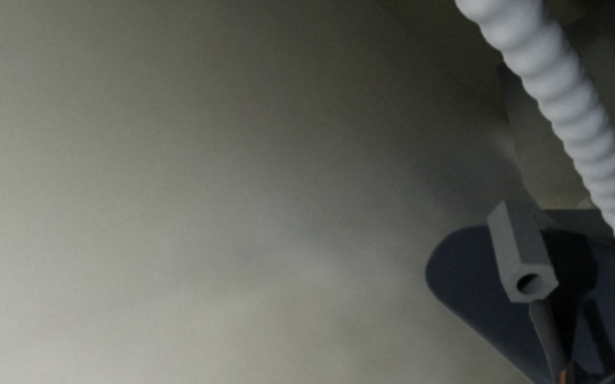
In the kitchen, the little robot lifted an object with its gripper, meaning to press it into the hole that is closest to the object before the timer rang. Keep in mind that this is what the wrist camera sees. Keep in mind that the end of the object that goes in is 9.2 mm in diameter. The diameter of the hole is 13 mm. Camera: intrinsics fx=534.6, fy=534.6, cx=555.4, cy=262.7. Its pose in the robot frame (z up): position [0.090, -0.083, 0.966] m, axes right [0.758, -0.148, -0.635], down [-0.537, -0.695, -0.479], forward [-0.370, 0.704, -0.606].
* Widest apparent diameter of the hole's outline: 29 px
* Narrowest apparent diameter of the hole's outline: 21 px
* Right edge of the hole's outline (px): (544, 280)
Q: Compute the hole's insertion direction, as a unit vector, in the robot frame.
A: [-0.10, 1.00, 0.00]
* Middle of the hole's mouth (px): (530, 284)
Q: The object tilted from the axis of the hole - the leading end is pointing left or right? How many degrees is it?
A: 3.8° left
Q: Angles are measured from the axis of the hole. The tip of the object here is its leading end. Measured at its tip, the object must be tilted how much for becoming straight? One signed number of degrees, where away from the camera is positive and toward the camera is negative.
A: +6.9°
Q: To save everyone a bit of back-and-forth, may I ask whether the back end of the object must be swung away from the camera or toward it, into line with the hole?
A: Toward
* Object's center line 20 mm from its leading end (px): (549, 338)
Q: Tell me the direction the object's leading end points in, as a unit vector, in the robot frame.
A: [-0.09, 0.99, 0.14]
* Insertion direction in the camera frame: [-0.22, -0.64, 0.74]
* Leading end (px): (536, 302)
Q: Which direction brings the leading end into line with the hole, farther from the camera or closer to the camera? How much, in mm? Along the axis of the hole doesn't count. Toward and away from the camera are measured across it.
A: 0.1 mm farther
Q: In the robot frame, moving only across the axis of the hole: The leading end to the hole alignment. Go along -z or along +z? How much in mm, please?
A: 0.1 mm +z
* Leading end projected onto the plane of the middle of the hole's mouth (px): (531, 284)
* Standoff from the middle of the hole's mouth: 12.1 mm
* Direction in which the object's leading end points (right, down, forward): [-0.30, -0.70, 0.64]
